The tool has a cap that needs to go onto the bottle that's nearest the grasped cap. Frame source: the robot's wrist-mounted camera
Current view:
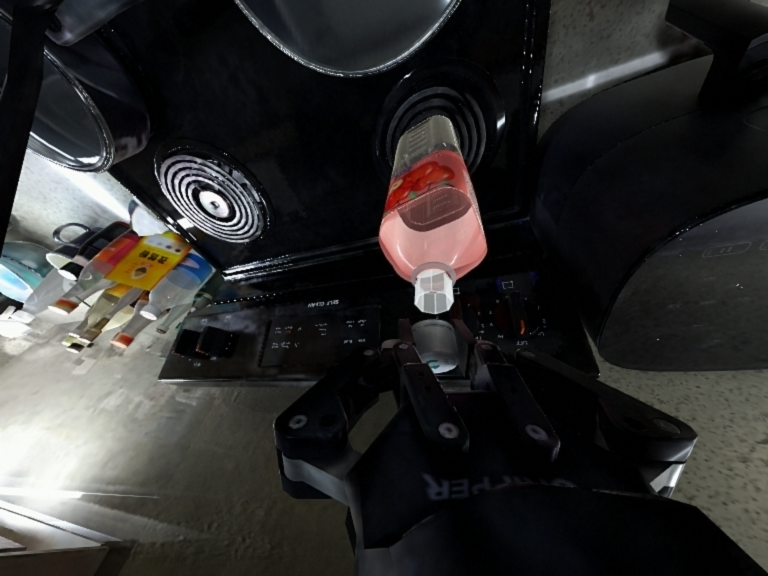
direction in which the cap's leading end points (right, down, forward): [0.00, -0.73, 0.69]
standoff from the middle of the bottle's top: 14.0 mm
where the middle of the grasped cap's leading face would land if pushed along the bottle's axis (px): [430, 315]
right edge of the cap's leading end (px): [454, 330]
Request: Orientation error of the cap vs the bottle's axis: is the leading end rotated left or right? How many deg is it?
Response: 7 degrees left
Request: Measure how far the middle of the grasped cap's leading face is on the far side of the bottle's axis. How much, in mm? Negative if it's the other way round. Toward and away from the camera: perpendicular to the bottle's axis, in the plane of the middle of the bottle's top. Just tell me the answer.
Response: 14.7
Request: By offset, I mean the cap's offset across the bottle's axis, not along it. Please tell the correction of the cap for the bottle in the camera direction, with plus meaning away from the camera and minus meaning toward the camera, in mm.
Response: -14.7 mm
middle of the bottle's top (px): [433, 302]
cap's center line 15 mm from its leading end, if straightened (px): [430, 352]
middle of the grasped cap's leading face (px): [430, 332]
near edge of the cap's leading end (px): [430, 318]
